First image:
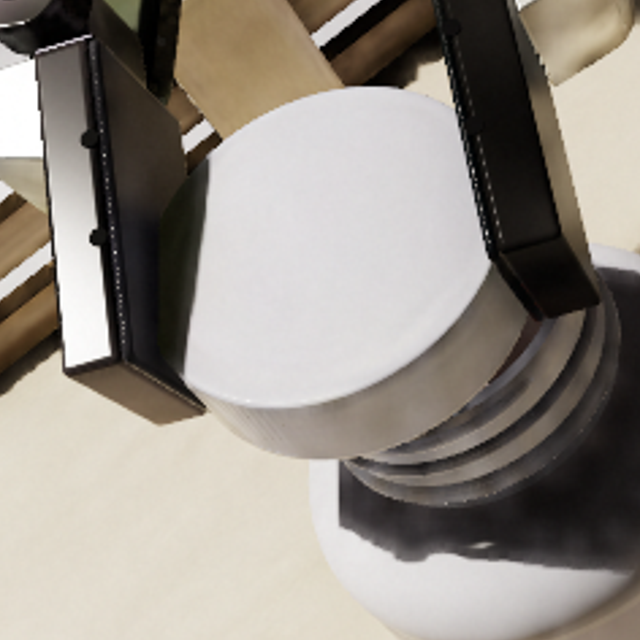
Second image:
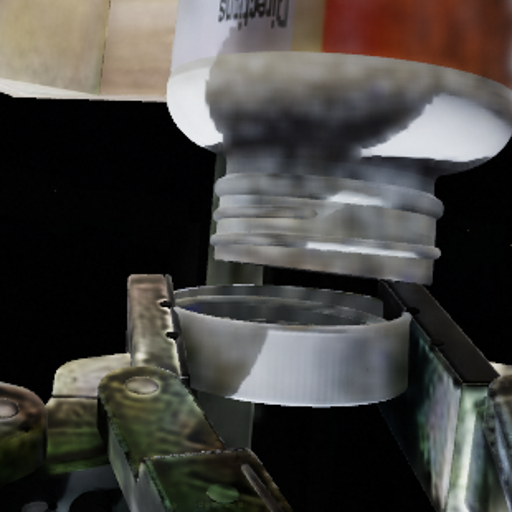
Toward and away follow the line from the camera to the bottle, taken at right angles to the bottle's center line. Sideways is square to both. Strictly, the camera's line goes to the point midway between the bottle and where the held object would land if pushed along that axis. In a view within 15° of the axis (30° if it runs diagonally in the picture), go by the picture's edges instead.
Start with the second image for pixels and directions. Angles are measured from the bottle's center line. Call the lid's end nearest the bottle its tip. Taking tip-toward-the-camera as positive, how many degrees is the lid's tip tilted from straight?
8 degrees

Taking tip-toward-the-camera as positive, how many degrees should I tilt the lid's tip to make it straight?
-8 degrees

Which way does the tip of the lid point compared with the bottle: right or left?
Left

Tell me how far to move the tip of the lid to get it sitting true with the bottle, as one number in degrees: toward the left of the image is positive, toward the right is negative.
-4°

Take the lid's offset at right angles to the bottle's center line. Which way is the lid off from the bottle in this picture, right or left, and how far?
Left, 5 mm

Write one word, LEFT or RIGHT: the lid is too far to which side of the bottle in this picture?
LEFT
